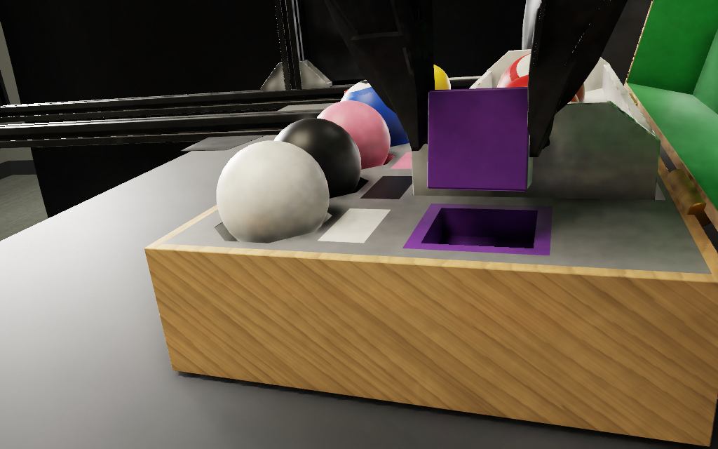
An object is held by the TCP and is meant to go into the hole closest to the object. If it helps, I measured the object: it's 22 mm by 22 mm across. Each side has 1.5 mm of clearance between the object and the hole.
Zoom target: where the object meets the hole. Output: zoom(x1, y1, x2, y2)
zoom(360, 40, 610, 290)
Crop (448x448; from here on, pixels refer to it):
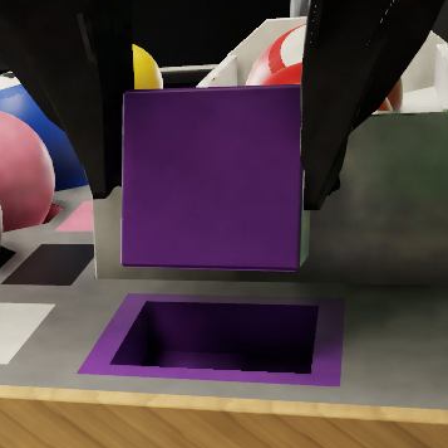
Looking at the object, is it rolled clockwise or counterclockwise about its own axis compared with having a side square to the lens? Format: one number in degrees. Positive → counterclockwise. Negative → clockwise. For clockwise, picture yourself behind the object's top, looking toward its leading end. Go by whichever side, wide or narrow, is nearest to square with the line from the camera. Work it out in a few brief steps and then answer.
Across its leading end, its midline runs from (137, 261) to (304, 265)
Square to the camera, that would run from (135, 262) to (304, 264)
So it's rolled about 7° clockwise
So: -7
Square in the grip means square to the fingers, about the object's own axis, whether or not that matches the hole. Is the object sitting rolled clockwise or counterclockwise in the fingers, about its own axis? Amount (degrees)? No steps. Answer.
Counterclockwise, 1°
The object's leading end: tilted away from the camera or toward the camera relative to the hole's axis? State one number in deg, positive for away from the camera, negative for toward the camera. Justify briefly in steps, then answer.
If it were straight, the object would be seen about 73° from end-on
It's seen about 86° from end-on
Its top leans 86 - 73 = 13° away from the camera, so its leading end points toward the camera
So: -13
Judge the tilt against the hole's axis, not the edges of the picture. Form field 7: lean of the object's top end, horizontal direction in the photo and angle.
Right, 2°
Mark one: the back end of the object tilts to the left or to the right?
right
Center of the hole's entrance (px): (218, 333)
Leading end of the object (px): (218, 263)
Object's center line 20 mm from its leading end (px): (223, 109)
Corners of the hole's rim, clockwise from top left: (145, 300), (321, 306), (309, 374), (105, 363)
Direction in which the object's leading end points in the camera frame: [0.00, 0.99, 0.14]
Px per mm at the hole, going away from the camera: 2.6
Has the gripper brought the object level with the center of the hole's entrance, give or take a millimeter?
No
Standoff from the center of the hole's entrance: 9.9 mm
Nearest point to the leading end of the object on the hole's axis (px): (217, 263)
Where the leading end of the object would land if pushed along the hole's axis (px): (219, 333)
